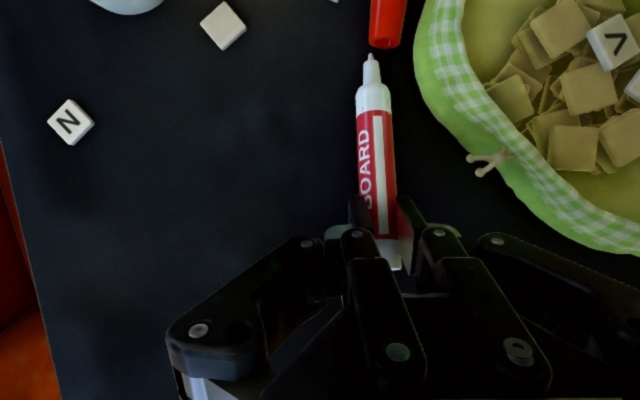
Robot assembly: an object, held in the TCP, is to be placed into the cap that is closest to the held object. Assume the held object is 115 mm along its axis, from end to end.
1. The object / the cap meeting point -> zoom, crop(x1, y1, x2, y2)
crop(320, 30, 420, 130)
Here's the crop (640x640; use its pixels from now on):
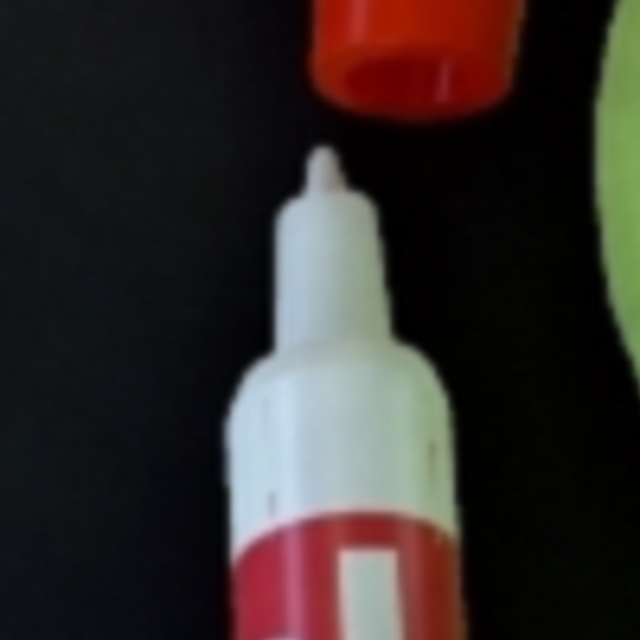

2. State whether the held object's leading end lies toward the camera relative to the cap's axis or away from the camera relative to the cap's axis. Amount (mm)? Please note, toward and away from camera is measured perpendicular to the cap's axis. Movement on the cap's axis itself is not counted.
Away, 4 mm

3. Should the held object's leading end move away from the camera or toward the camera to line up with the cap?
Toward

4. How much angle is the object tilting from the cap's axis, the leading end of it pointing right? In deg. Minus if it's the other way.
-9

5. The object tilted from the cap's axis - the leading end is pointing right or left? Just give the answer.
Left

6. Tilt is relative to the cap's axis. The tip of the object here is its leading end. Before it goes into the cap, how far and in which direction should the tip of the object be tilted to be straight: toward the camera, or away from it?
16° toward the camera

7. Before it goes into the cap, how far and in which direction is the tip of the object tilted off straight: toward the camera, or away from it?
16° away from the camera

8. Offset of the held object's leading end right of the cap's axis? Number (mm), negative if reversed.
-6

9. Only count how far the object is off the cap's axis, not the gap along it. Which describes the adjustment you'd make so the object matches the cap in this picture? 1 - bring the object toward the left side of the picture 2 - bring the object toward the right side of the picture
2

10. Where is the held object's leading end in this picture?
[322, 152]

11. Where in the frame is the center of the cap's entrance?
[409, 82]

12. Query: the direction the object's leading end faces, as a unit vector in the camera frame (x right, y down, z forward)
[-0.01, -0.97, 0.24]

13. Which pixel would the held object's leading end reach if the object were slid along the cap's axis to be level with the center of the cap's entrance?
[329, 98]

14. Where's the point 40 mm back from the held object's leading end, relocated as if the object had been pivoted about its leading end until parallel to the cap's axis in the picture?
[267, 628]
